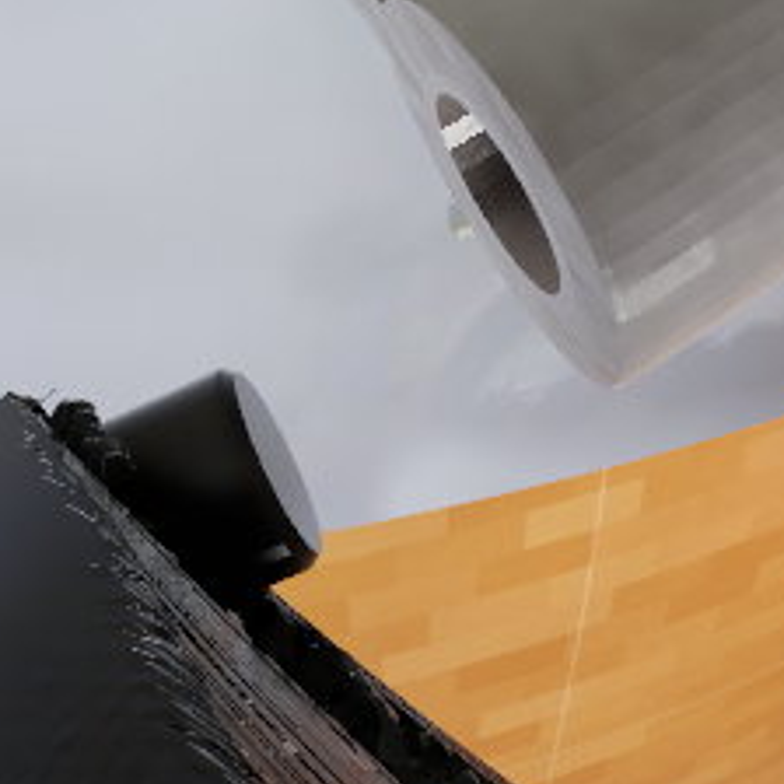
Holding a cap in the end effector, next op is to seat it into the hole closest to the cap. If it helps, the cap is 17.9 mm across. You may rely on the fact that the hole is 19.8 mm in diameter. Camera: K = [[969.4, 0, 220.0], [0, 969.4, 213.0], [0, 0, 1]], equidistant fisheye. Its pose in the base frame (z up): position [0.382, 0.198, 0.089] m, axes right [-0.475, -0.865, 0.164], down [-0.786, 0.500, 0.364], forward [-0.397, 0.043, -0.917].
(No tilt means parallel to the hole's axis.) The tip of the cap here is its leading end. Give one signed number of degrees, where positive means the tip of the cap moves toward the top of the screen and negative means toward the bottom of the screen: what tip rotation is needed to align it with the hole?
4.1
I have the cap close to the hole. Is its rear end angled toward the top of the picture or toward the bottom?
Top
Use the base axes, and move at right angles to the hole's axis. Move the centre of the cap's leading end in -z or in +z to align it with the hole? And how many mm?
-z, 8.9 mm
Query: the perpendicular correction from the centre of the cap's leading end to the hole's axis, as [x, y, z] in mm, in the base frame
[6.1, 0.0, -8.9]
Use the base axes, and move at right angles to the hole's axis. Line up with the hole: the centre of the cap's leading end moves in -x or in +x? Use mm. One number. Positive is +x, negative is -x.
6.1
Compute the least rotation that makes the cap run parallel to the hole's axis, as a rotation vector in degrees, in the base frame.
[4, 0, 2]
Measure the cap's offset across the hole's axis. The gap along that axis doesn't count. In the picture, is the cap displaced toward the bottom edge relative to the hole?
Yes
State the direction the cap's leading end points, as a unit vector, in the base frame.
[-0.03, -1.00, 0.08]
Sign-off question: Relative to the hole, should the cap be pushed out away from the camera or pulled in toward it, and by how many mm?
Out away from the camera, 3.9 mm
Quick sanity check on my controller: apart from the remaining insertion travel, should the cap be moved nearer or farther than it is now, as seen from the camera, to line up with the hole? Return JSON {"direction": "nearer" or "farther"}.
{"direction": "farther"}
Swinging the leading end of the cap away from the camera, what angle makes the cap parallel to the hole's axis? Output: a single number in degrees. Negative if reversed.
2.6
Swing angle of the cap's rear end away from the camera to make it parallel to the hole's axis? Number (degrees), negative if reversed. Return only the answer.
-2.6
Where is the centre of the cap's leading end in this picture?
[279, 461]
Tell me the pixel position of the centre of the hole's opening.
[496, 195]
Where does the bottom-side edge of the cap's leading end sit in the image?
[327, 560]
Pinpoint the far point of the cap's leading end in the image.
[291, 448]
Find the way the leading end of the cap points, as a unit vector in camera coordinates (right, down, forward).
[0.89, -0.44, -0.10]
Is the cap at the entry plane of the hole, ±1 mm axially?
No
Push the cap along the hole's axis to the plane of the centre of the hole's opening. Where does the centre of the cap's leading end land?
[566, 293]
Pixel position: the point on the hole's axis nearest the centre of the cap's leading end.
[224, 353]
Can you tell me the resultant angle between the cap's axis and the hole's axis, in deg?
4.8°
